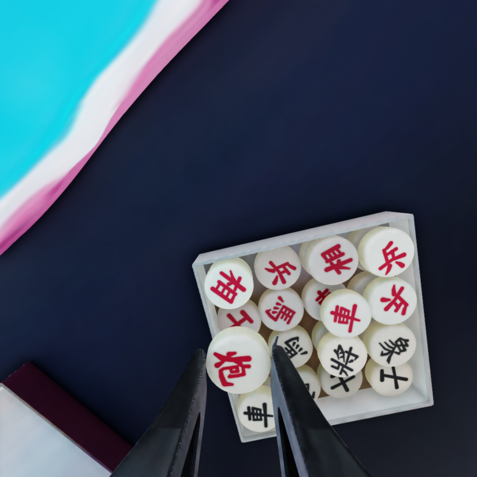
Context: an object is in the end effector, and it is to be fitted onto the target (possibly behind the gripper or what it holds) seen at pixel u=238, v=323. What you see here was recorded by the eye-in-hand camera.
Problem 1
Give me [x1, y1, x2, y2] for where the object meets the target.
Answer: [170, 270, 320, 420]
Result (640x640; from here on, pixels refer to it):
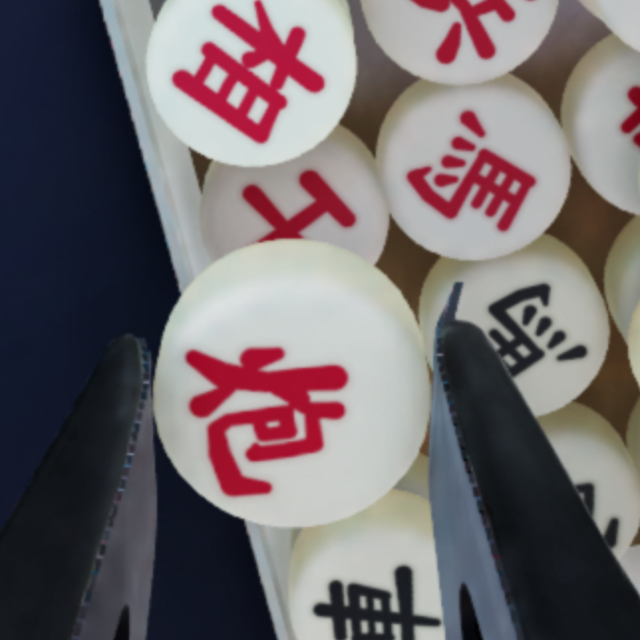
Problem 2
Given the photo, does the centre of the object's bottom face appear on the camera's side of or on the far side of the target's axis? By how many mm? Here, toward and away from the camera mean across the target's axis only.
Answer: 6.2 mm to the camera's side
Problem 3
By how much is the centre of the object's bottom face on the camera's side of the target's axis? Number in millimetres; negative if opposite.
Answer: +6.2
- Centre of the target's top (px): (293, 226)
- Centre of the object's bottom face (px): (292, 351)
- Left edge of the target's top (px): (199, 225)
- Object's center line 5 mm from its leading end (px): (292, 383)
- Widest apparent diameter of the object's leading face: 257 px
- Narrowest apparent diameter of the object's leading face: 233 px
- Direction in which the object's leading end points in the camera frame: [0.01, -0.16, 0.99]
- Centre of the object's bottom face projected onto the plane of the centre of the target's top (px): (292, 184)
